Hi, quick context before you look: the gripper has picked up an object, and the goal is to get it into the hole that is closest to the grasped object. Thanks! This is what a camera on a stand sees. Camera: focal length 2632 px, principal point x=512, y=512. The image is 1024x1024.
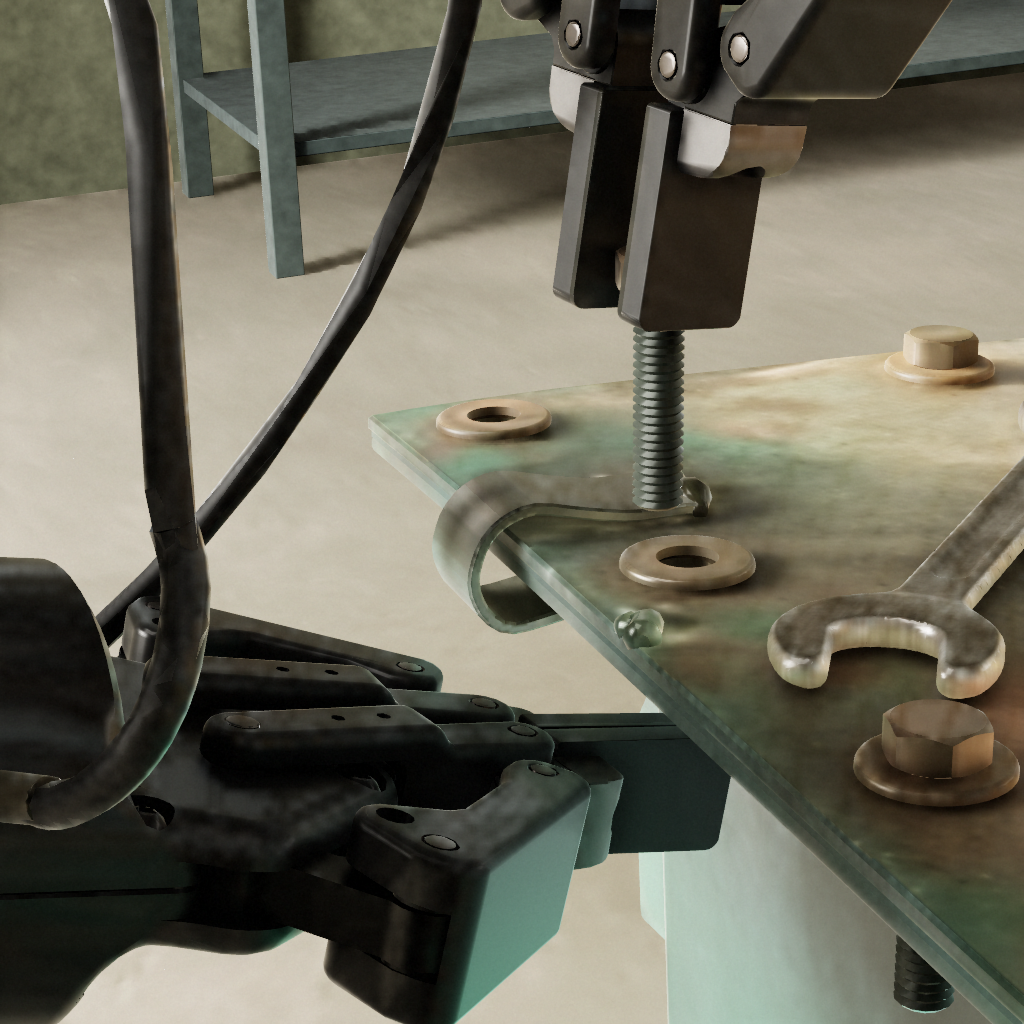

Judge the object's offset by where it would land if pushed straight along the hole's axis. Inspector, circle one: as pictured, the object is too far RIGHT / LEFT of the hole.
Left
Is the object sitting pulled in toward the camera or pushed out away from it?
Pushed out away from the camera, 8.1 mm.
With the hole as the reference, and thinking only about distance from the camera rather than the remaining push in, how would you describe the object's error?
Further from the camera than the target
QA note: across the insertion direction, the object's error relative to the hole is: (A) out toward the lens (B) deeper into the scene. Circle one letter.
B
